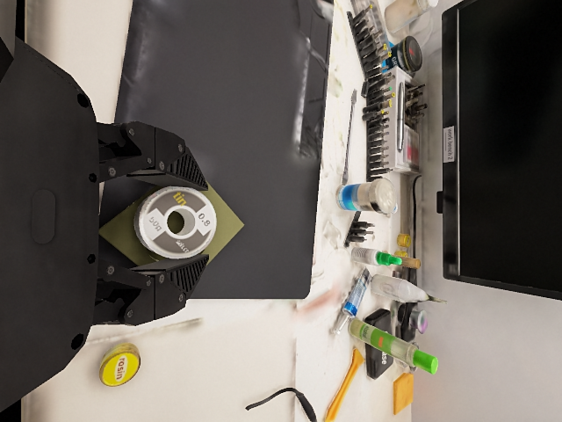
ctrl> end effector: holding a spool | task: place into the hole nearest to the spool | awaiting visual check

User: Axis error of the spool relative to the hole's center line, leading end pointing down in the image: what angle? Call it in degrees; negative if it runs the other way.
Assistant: 1.1
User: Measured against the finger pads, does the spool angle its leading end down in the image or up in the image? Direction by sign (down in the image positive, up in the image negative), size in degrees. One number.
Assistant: -1.7
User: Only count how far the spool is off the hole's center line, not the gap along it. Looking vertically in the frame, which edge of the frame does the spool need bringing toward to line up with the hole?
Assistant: The bottom edge
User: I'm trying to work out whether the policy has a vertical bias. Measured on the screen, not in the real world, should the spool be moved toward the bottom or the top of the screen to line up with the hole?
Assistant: Bottom
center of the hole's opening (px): [178, 233]
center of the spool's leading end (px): [171, 222]
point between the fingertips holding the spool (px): [195, 222]
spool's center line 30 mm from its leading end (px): [181, 222]
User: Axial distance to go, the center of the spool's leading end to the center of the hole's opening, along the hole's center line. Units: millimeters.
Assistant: Can't tell exactly from nearly end-on: about 0 to 10 mm. A side view would help.
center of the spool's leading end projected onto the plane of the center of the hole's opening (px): [171, 222]
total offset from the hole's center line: 12 mm
